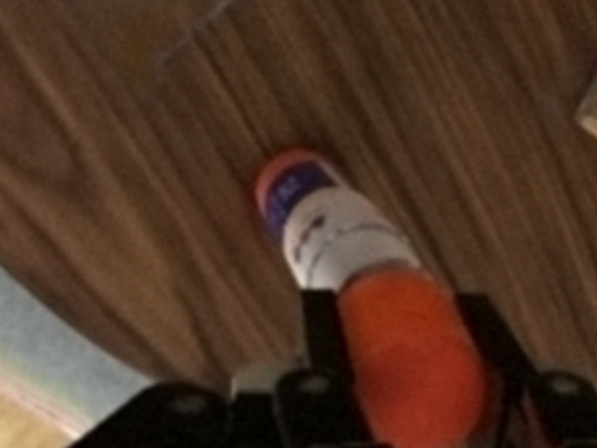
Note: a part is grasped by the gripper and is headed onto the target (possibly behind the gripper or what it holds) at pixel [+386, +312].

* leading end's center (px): (391, 332)
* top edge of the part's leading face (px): (396, 270)
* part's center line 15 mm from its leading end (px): (405, 370)
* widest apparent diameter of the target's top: 115 px
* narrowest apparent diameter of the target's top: 100 px
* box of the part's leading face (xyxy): [324, 270, 457, 390]
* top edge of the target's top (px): (390, 257)
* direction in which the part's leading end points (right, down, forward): [-0.04, -0.42, 0.91]
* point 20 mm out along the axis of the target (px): (416, 353)
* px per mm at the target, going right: 4.6
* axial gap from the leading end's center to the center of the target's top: 8.9 mm
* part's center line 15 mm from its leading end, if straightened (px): (414, 366)
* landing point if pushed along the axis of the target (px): (379, 315)
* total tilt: 7°
